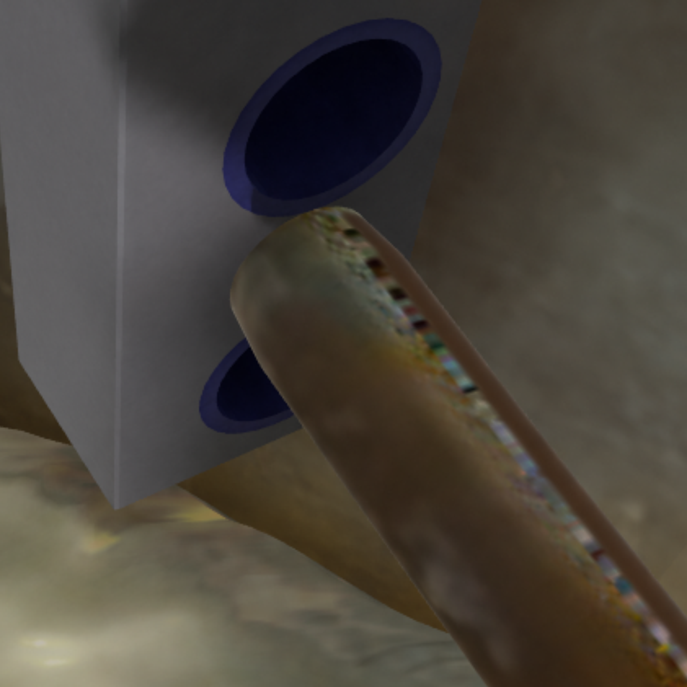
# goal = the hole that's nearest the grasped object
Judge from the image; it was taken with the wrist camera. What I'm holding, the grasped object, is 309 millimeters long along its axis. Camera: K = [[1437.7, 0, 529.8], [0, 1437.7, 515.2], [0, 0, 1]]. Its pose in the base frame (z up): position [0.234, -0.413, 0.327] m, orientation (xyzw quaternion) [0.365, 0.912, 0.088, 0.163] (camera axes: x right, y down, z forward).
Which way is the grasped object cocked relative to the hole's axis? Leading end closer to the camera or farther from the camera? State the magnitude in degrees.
3° farther
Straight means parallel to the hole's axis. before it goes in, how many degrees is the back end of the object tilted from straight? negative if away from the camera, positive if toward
+3°
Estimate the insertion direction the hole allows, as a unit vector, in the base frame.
[0.00, -0.94, -0.35]
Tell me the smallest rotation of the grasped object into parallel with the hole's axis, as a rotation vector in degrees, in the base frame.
[-2, 1, -2]
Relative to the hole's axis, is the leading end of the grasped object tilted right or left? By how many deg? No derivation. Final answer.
1° left
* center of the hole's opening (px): (336, 123)
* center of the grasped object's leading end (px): (294, 259)
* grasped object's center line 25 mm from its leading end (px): (382, 374)
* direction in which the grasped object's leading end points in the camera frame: [-0.58, -0.75, 0.33]
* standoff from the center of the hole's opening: 15 mm
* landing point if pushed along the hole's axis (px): (242, 188)
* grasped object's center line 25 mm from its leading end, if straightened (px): (381, 379)
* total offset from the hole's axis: 18 mm
